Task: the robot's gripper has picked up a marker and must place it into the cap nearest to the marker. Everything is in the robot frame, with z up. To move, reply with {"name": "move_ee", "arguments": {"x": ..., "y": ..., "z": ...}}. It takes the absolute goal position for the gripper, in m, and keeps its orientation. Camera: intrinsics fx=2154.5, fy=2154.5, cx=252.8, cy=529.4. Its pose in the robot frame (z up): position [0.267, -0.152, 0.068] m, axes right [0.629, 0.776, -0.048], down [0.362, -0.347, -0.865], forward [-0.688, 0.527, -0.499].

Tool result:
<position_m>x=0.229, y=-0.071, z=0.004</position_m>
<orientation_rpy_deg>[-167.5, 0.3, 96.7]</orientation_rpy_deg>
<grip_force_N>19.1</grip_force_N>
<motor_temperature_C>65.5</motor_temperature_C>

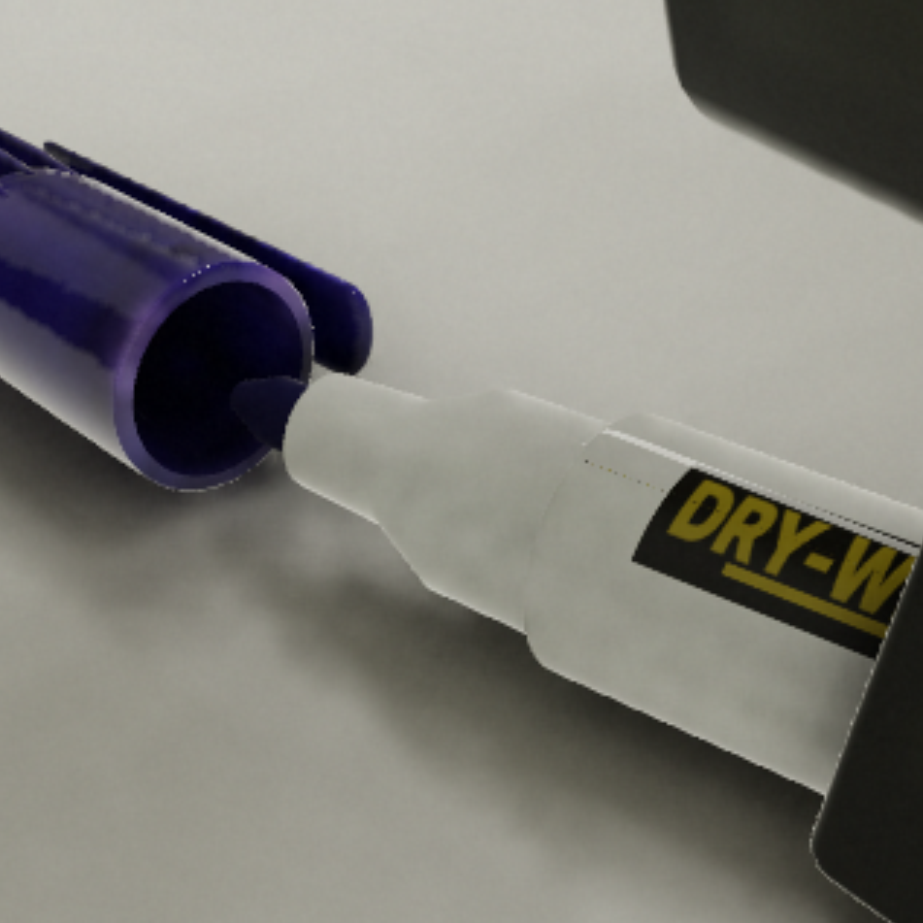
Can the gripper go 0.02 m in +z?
{"name": "move_ee", "arguments": {"x": 0.229, "y": -0.071, "z": 0.024}}
